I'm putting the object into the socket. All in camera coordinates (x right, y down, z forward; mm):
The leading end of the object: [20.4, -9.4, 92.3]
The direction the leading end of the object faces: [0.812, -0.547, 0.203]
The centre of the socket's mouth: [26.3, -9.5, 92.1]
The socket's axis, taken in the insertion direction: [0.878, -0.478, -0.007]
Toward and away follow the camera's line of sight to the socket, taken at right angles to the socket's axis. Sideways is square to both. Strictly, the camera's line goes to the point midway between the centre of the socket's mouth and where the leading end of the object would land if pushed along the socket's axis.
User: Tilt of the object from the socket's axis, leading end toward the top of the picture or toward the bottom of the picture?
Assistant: Up

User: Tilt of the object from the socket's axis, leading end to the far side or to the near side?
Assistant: Far side

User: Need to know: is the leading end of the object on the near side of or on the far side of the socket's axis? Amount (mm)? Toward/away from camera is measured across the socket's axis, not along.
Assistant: Far side, 0.1 mm

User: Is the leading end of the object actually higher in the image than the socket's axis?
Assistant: Yes
